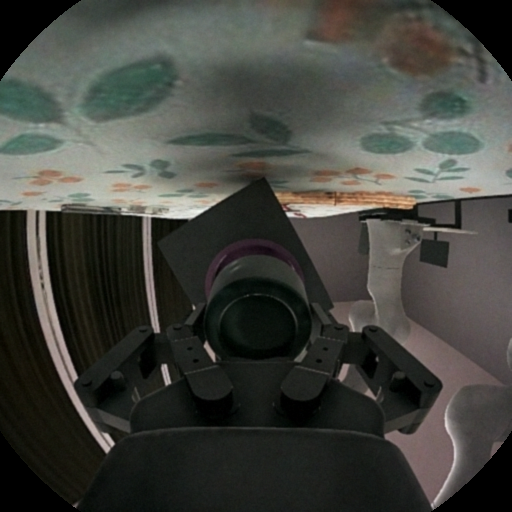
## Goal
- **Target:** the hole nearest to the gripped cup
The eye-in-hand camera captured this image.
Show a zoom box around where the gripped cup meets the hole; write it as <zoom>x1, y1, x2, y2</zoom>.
<zoom>210, 210, 370, 370</zoom>
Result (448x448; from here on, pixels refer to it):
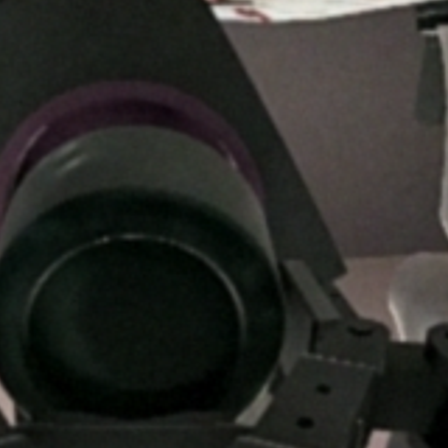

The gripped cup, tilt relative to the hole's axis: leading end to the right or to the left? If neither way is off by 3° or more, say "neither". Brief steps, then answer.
Leading end at (134, 260)
50 mm back along its center line: (133, 343)
If it were straight, that would be at (131, 342)
The difference has a component of 2.1 px to the right
At about 4.85 px/mm, that's 2.1 / 4.85 = 0.4 mm
Its rear end leans asin(0.4 / 50) = 0° that way
Final answer: neither

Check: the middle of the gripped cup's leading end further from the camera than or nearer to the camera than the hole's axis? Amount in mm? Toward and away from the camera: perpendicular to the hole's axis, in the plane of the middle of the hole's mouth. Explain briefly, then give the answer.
Leading end at (134, 260), hole at (124, 222)
Gap along the axis ≈ 22.8 mm
Pushed straight in, it lands at (135, 236)
Its miss has a component of 12.9 px further from the camera
Scale that way ≈ 2.97 px/mm
Offset = 12.9 / 2.97 = 4.3 mm
Final answer: 4.3 mm further

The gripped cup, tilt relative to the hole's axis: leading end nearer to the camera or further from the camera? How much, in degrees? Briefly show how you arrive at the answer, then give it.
If it were straight, the gripped cup would be seen about 20° from end-on
It's seen about 21° from end-on
Its rear end leans 21 - 20 = 1° further from the camera, so its leading end points nearer to the camera
Final answer: 1° nearer
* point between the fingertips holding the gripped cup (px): (135, 297)
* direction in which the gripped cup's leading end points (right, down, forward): [0.01, -0.14, 0.99]
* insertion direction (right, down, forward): [0.02, -0.13, 0.99]
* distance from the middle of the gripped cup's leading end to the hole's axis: 5.7 mm
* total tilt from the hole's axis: 1°
